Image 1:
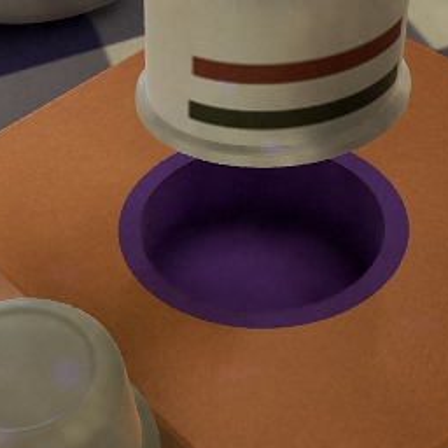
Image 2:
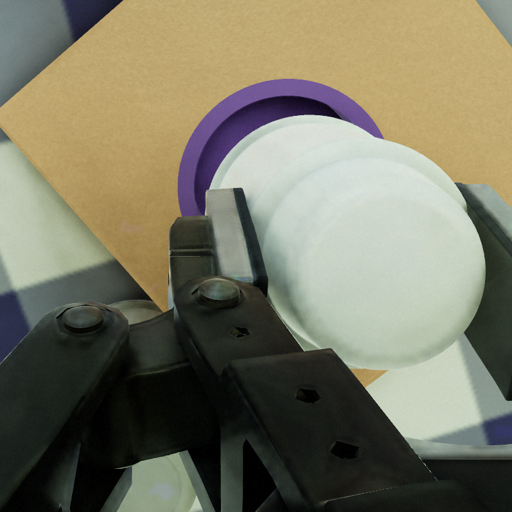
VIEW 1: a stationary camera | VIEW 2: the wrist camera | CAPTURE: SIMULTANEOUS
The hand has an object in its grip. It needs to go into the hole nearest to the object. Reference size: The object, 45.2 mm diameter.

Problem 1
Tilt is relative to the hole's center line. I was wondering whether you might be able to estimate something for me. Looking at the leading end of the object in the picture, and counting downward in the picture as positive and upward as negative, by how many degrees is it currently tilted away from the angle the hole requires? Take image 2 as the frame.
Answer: +6°

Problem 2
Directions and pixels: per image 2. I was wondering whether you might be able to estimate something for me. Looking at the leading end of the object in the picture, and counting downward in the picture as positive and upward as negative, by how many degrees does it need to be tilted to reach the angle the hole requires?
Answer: -6°
